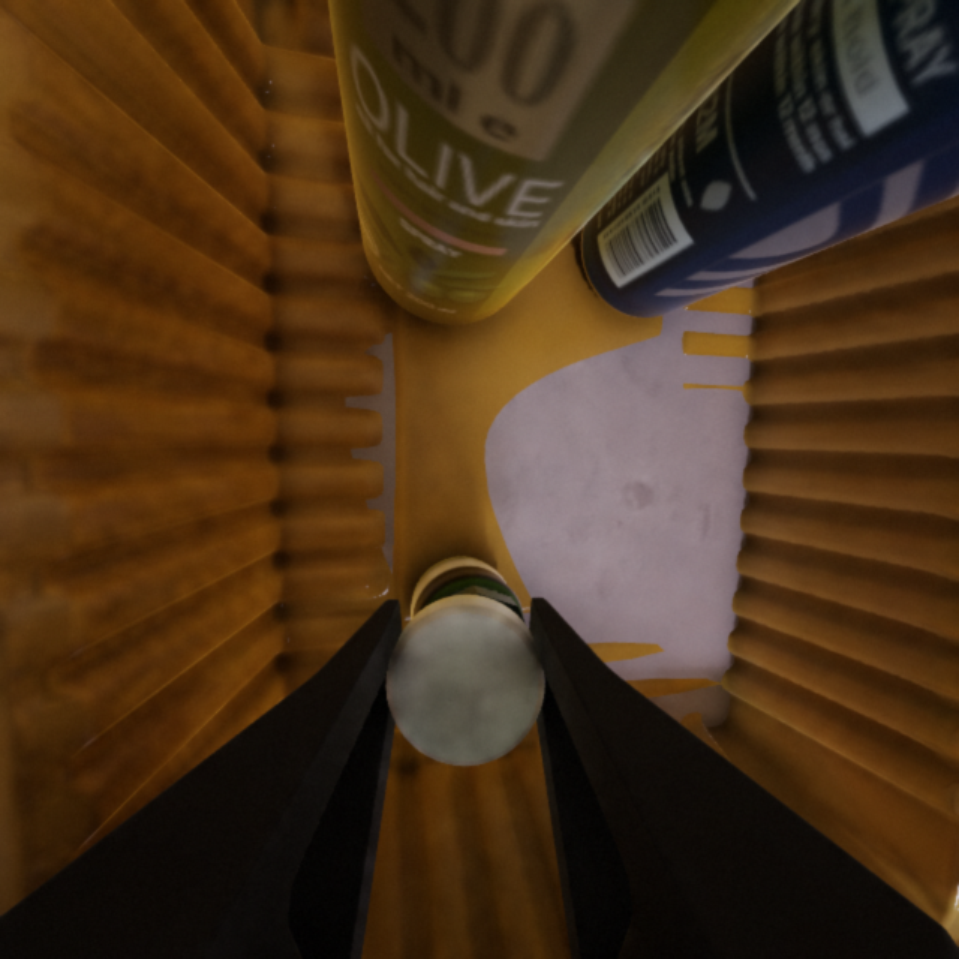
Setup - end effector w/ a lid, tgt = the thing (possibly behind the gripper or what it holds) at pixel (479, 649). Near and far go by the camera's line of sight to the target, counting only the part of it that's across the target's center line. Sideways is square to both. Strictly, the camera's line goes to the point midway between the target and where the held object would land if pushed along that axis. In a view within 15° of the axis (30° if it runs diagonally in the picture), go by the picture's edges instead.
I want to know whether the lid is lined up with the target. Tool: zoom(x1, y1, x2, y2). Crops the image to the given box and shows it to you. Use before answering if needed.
zoom(340, 520, 590, 770)
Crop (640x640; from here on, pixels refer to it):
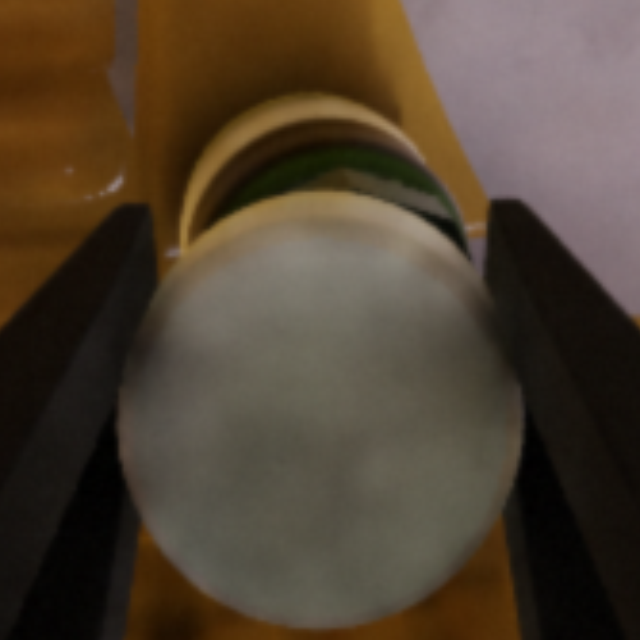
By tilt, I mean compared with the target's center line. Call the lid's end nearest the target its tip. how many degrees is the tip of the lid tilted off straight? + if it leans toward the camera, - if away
-10°
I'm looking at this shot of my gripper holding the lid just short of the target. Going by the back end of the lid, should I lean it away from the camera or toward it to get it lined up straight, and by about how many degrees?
Away from the camera, 10°
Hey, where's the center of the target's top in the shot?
(355, 330)
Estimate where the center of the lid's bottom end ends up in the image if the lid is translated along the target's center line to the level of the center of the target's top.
(307, 337)
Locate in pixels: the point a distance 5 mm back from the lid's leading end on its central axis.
(321, 405)
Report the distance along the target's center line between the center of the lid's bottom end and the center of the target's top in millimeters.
8 mm
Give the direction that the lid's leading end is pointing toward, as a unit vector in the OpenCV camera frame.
[-0.02, 0.02, 1.00]
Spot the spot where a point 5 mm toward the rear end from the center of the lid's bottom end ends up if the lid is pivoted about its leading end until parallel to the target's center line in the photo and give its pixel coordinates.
(333, 411)
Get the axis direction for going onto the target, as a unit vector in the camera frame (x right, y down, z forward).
[-0.21, -0.09, 0.97]
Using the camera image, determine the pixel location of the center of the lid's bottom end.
(322, 380)
